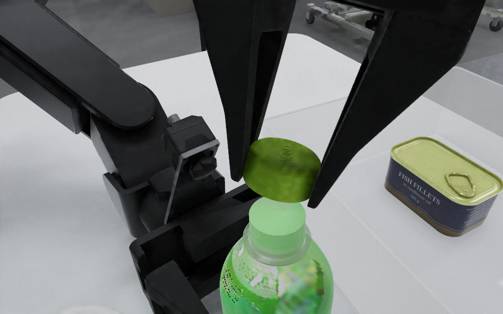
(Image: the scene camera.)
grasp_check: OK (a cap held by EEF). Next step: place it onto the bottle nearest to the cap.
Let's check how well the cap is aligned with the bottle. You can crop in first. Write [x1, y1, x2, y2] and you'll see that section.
[190, 150, 320, 280]
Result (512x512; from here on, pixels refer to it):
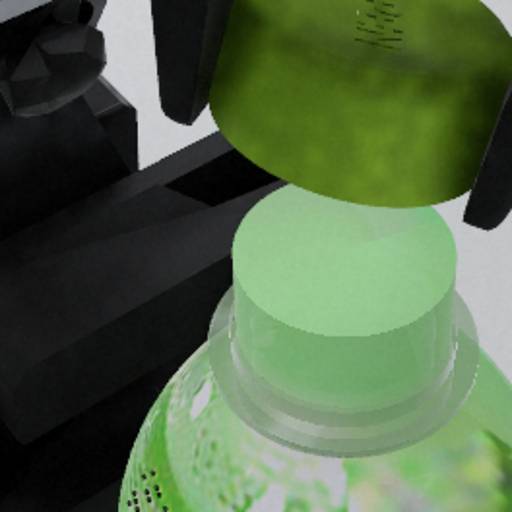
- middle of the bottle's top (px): (344, 250)
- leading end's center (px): (348, 123)
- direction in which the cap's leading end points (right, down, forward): [-0.21, 0.87, 0.45]
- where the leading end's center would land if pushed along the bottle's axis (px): (344, 252)
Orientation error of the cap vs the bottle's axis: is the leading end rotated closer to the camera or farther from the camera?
closer
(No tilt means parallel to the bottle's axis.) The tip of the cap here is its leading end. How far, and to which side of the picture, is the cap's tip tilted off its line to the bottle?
13° to the left
